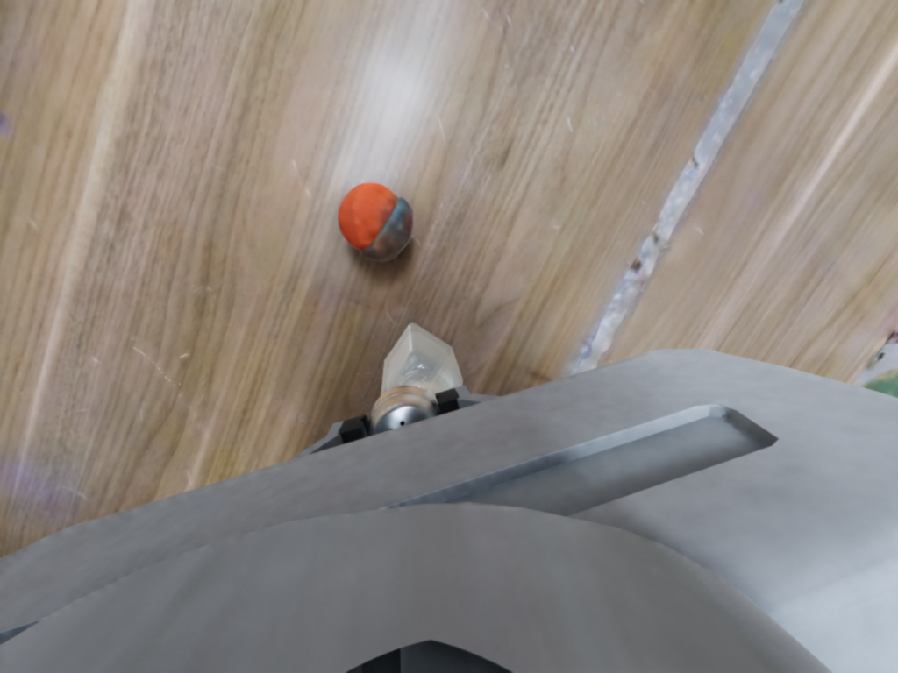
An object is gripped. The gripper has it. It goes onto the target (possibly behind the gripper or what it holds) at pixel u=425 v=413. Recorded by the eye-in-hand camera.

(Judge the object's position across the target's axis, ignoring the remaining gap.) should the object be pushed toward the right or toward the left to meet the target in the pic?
toward the right

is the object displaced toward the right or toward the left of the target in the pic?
toward the left

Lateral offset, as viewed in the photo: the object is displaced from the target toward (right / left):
Left

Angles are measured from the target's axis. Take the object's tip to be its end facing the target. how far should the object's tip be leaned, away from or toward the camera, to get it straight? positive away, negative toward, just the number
-7.3°

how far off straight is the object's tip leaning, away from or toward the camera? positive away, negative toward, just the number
+7.3°

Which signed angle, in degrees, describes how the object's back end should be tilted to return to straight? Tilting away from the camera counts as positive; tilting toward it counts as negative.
+7.3°
